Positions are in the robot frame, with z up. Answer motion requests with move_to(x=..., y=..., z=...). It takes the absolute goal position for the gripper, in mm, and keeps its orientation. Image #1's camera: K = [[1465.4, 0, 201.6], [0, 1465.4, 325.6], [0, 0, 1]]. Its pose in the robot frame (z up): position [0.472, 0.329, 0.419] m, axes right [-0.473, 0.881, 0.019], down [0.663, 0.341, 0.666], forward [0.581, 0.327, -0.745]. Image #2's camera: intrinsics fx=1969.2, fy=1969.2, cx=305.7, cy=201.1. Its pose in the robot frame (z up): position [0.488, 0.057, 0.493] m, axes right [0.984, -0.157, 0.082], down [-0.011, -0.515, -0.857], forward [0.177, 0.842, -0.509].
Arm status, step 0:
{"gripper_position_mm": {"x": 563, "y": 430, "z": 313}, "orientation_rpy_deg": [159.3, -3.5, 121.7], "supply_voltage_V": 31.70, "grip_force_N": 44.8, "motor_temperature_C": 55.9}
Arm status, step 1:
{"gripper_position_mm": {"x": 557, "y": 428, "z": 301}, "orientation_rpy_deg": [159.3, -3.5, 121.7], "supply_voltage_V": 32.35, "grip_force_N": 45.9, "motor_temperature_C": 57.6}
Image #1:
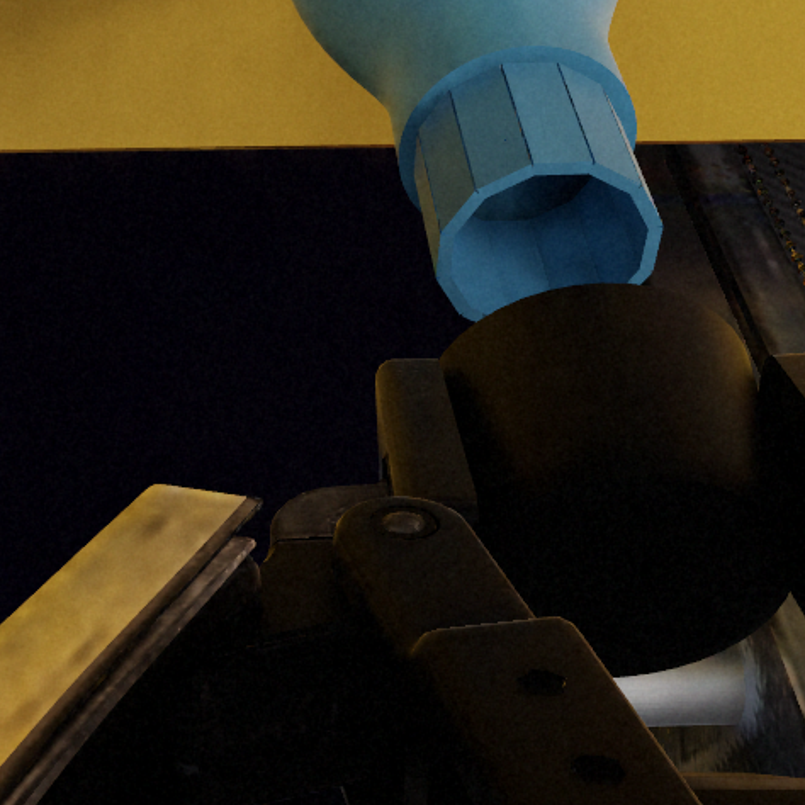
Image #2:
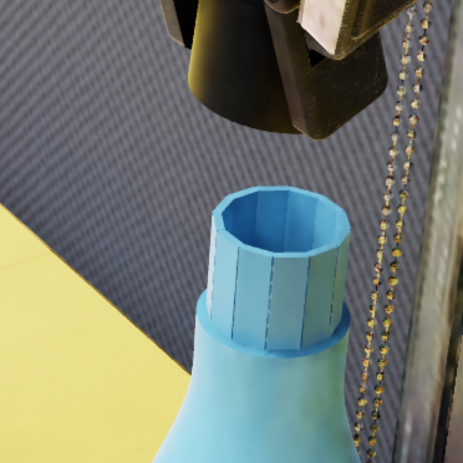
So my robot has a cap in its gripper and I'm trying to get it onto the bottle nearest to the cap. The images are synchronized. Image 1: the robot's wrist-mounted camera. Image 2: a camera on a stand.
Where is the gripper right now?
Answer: {"x": 557, "y": 428, "z": 301}
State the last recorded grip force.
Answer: 45.9 N
